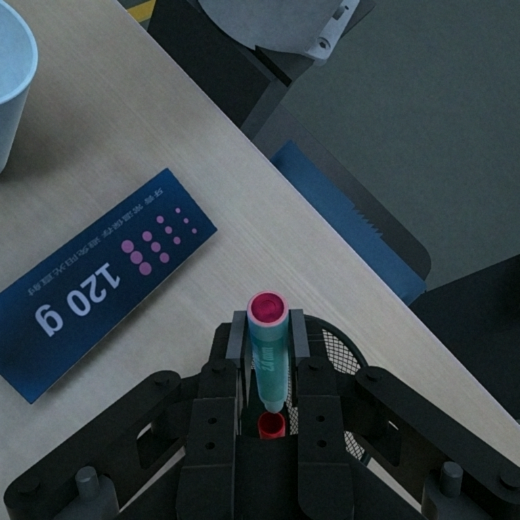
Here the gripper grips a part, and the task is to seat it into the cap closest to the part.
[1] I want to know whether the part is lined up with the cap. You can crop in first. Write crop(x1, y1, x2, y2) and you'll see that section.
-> crop(210, 350, 310, 450)
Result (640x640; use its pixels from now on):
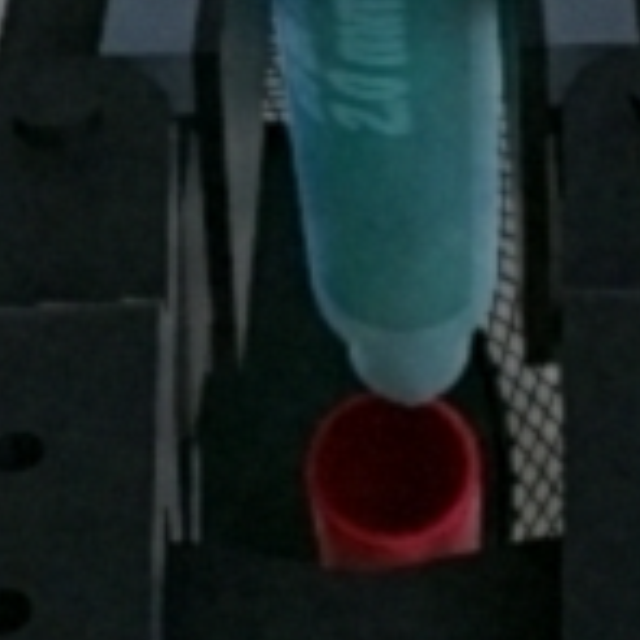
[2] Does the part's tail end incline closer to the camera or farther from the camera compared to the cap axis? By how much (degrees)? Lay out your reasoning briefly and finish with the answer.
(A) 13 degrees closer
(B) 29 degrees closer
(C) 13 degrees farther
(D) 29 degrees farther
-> If it were straight, the part would be seen about 29° from end-on
It's seen about 16° from end-on
Its tail end leans 29 - 16 = 13° closer to the camera, so its leading end points farther from the camera
So: A
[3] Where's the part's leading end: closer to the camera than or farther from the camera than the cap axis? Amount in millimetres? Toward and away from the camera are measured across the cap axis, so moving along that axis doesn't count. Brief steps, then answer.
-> Leading end at [412, 389], cap at [392, 465]
Gap along the axis ≈ 3.5 mm
Pushed straight in, it lands at [413, 407]
Its miss has a component of 56.4 px farther from the camera
Scale that way ≈ 9.63 px/mm
Offset = 56.4 / 9.63 = 5.9 mm
So: Farther, 5.9 mm
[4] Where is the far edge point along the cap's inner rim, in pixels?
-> [387, 398]
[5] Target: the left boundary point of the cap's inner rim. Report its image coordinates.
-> [320, 471]
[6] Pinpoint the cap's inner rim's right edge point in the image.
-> [465, 459]
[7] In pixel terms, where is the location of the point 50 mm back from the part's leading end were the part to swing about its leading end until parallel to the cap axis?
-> [391, 90]
